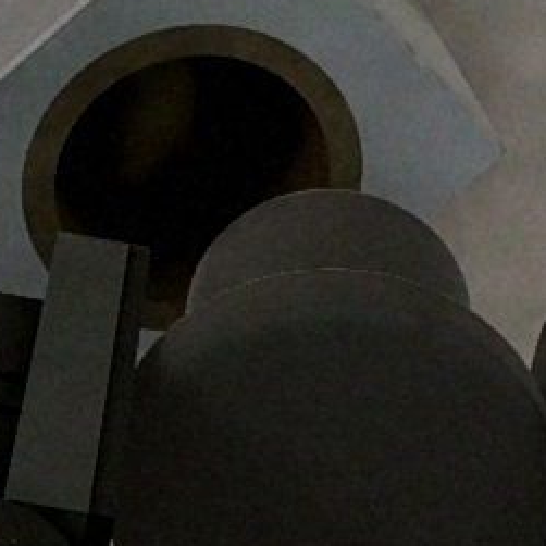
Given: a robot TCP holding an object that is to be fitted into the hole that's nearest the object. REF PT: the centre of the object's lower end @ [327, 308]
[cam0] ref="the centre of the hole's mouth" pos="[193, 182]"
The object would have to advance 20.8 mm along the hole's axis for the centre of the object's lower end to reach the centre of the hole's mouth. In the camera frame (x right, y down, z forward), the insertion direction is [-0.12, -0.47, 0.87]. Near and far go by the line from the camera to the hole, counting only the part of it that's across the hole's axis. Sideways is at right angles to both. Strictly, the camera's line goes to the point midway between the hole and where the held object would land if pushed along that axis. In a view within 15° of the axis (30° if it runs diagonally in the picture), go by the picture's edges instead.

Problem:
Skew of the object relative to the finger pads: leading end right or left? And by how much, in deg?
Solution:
0°

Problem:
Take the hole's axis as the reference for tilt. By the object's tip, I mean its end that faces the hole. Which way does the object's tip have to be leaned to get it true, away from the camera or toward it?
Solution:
Toward

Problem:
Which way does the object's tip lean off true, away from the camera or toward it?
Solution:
Away

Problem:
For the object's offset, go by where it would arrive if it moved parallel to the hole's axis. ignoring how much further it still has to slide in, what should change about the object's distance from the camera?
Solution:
make it closer

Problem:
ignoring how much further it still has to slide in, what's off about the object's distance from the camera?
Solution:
it's too far
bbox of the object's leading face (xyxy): [187, 181, 469, 429]
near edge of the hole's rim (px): [146, 65]
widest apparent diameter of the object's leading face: 283 px
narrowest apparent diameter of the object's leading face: 246 px
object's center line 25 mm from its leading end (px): [330, 485]
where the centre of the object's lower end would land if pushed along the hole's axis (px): [275, 183]
